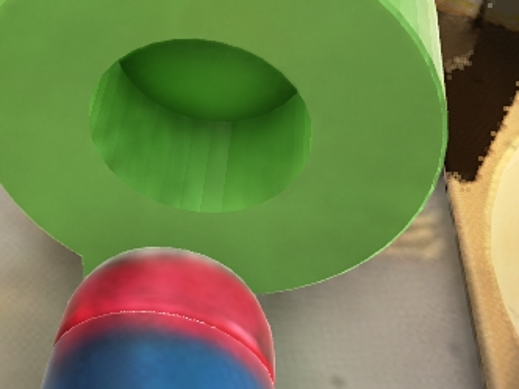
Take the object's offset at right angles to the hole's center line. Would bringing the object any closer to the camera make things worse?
No
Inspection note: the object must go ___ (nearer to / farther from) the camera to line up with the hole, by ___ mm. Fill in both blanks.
Nearer to, 2 mm
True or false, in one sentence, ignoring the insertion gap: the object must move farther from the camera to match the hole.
False, it must not move farther from the camera.
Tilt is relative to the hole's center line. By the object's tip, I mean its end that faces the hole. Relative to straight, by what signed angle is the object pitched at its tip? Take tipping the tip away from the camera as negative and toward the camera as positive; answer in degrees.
+3.8°
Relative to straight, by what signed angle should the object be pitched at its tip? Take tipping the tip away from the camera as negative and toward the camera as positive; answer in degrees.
-3.8°
